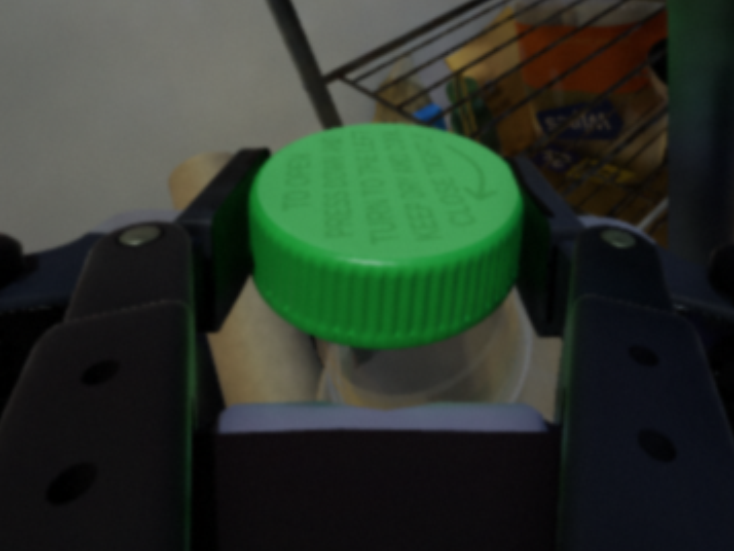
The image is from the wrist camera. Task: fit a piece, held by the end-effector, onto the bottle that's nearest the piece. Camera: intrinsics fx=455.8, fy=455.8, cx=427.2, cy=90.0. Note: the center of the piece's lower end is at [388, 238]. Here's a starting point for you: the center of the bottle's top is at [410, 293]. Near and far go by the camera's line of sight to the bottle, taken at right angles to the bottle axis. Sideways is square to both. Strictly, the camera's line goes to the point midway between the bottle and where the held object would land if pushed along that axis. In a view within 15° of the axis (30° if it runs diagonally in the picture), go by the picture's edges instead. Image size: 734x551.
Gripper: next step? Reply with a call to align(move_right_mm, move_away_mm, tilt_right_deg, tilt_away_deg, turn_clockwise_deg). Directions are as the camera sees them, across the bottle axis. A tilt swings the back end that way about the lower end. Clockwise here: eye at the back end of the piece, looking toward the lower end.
align(0.0, 0.6, -20, -3, 0)
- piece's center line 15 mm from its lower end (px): [390, 181]
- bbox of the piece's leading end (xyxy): [250, 173, 518, 350]
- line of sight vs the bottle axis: 40°
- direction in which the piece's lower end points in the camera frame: [-0.07, 0.94, 0.33]
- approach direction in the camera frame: [0.24, 0.85, 0.47]
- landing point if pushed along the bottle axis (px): [411, 295]
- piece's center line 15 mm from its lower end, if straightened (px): [368, 190]
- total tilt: 20°
